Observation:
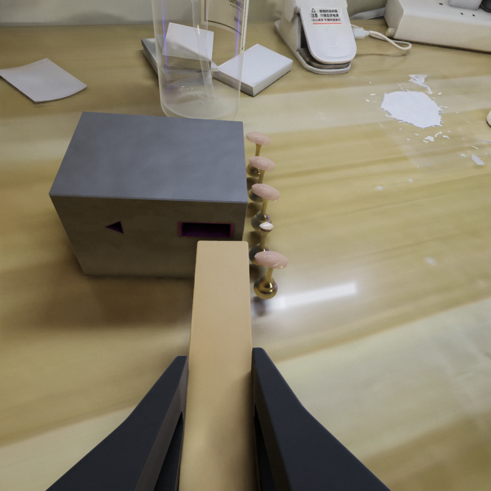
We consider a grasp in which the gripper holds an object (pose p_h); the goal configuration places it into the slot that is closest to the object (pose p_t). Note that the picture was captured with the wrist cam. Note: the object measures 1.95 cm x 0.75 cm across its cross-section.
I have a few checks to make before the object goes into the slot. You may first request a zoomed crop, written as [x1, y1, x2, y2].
[70, 170, 360, 460]
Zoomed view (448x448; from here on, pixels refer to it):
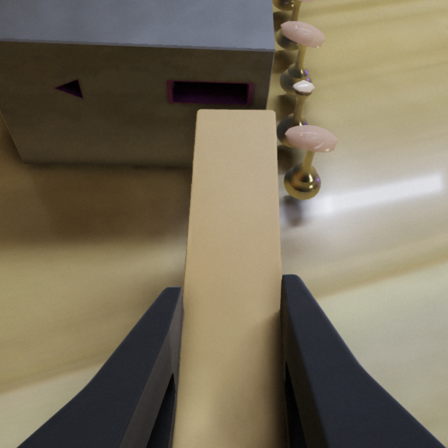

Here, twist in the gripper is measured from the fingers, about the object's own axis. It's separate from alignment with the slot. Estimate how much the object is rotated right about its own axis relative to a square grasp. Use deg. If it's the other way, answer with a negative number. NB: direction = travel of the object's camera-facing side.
1

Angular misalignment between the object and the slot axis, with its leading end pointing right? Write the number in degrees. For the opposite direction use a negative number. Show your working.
Leading end at (236, 118)
50 mm back along its center line: (232, 316)
If it were straight, that would be at (237, 317)
The difference has a component of 4.9 px left
At about 5.08 px/mm, that's 4.9 / 5.08 = 1.0 mm
Its tail end leans asin(1.0 / 50) = 1° that way, so its leading end points right
Answer: 1

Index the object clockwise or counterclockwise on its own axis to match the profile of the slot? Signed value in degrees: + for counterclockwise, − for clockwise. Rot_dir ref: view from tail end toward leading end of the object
-3

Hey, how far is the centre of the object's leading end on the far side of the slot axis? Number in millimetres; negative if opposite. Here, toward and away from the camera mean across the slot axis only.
-4.3

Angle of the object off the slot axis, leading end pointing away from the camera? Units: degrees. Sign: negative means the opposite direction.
1

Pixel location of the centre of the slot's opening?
(210, 93)

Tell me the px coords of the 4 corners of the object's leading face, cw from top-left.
(196, 108), (275, 109), (274, 127), (198, 126)

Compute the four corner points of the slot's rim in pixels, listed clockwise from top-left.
(171, 81), (249, 83), (247, 104), (172, 102)

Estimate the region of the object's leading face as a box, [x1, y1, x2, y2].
[196, 108, 275, 127]

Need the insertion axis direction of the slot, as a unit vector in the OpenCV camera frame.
[-0.04, -0.79, 0.62]

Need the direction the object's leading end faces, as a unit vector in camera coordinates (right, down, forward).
[-0.02, -0.78, 0.63]

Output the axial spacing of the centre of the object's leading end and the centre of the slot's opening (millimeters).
11.8 mm

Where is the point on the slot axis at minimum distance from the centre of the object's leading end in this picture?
(209, 127)

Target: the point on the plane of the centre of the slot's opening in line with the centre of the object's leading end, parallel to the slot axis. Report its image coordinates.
(236, 83)
